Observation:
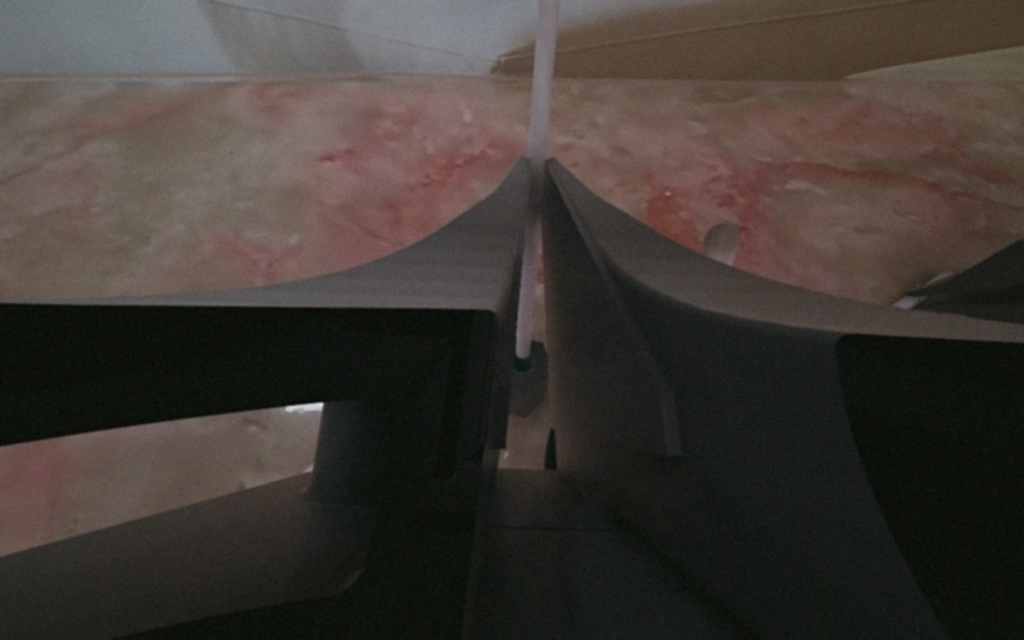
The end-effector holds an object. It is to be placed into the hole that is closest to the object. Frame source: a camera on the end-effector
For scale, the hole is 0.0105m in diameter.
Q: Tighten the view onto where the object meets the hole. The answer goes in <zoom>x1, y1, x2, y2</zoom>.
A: <zoom>480, 290, 580, 390</zoom>
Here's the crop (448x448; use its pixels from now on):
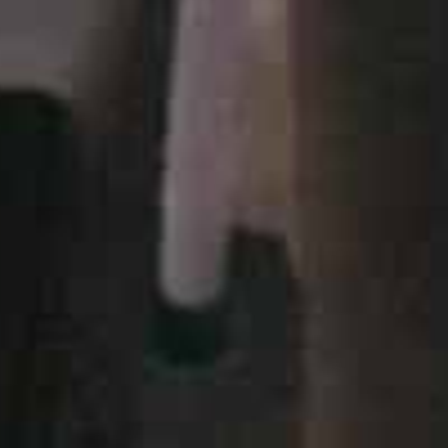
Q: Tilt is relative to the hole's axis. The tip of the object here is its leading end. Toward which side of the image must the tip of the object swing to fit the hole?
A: Left
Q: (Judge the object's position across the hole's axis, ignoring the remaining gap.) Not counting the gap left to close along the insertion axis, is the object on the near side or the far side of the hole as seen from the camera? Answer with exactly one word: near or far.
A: far
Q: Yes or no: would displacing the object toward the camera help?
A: Yes
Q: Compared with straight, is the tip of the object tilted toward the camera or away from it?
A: The tip is tilted 9.7° toward the camera.
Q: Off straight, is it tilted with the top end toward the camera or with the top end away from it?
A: Top away
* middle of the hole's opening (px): (190, 321)
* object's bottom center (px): (190, 293)
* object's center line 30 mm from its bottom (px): (205, 103)
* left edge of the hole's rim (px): (140, 315)
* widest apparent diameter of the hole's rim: 100 px
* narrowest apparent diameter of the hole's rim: 92 px
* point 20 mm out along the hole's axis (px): (201, 235)
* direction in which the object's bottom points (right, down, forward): [-0.02, 0.64, 0.77]
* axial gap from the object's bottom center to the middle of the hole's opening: 3 mm
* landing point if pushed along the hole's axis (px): (189, 306)
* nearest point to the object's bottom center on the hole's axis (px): (191, 309)
